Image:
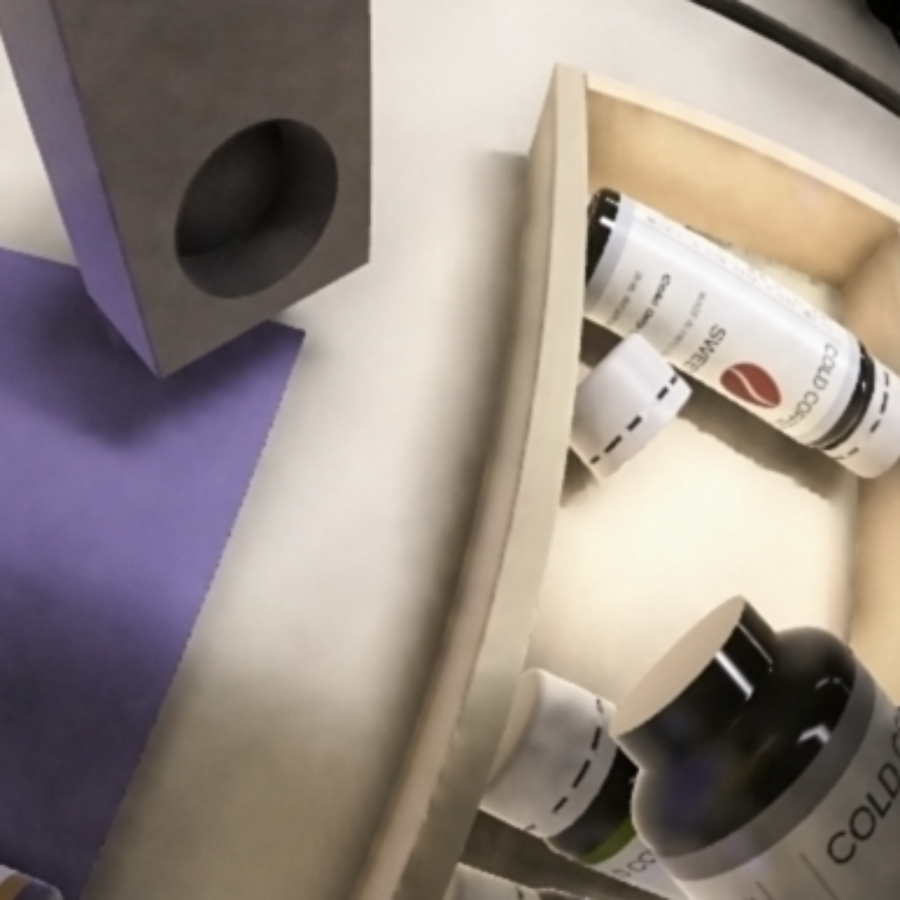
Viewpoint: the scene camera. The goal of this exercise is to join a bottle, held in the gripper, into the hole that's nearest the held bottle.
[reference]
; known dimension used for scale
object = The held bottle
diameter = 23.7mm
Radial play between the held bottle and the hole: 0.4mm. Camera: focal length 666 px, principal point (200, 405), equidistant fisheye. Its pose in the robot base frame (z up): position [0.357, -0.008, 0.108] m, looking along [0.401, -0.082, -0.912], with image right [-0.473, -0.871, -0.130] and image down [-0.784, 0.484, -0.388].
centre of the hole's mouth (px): (262, 212)
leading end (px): (676, 666)
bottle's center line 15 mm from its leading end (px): (774, 779)
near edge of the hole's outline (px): (202, 164)
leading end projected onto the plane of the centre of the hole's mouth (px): (237, 252)
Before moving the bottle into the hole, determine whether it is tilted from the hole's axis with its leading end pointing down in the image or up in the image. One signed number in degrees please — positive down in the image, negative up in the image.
-0.8
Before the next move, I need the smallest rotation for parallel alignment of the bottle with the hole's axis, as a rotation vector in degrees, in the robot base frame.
[-1, 4, -1]
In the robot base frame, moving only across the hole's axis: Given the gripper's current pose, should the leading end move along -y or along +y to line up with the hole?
-y
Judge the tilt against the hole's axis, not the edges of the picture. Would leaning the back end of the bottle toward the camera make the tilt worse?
No
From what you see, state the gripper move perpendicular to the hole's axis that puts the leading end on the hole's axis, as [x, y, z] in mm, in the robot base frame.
[1.3, -4.6, 3.4]
